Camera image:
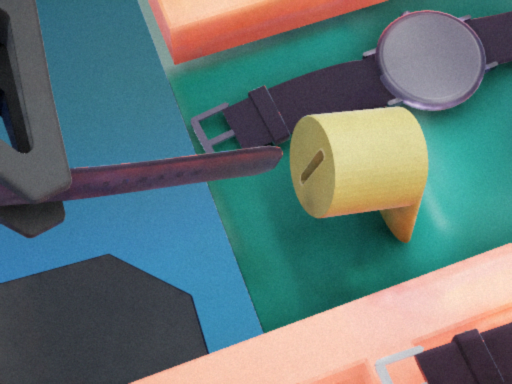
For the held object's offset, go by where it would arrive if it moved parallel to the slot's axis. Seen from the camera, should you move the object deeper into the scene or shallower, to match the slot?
Shallower

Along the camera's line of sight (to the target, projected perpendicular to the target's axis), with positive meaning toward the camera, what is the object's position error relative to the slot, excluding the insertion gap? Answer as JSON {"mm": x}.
{"mm": -3.8}

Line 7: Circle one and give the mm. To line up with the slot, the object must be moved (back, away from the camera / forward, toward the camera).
Forward, toward the camera, 3.8 mm

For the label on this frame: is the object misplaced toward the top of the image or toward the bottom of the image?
Top

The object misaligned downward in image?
No

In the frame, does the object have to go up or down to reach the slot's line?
It has to go down in the frame.
